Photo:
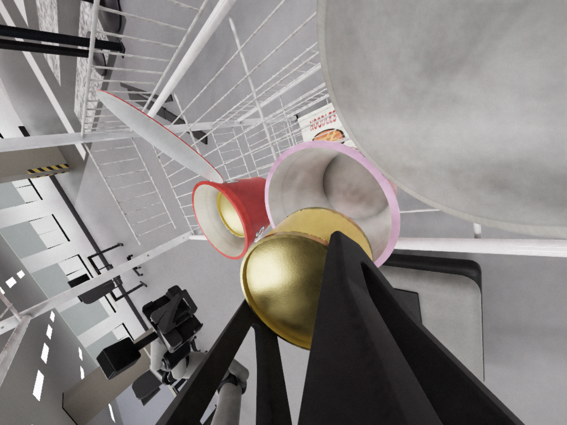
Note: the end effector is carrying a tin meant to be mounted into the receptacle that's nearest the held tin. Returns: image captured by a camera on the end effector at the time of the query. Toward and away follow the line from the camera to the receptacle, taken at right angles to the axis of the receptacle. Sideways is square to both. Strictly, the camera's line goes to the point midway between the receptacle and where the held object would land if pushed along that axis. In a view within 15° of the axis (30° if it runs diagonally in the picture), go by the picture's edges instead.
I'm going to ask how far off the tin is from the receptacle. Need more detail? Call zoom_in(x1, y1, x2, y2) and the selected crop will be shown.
zoom_in(190, 60, 530, 400)
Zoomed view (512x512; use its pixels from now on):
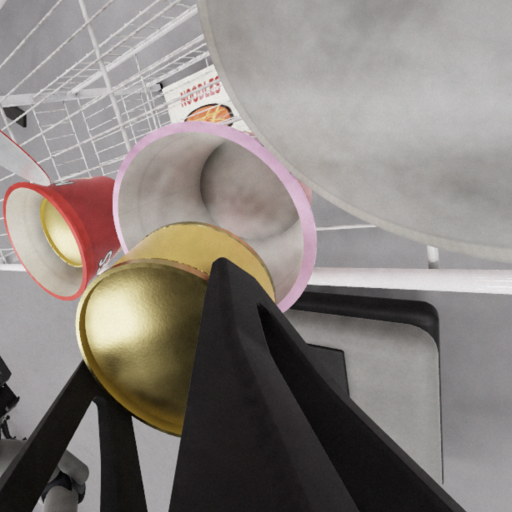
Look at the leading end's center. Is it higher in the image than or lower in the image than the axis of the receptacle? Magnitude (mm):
lower, 18 mm
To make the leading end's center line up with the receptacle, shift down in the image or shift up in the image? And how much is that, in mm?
up, 18 mm
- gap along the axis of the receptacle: 14 mm
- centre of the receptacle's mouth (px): [193, 234]
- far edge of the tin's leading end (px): [153, 331]
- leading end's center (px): [194, 292]
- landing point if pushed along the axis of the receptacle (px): [209, 276]
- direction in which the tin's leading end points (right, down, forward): [0.40, -0.31, 0.86]
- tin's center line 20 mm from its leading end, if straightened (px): [168, 321]
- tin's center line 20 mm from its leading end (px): [180, 319]
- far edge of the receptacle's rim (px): [150, 281]
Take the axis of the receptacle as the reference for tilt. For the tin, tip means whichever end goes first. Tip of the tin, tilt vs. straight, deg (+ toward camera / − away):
-14°
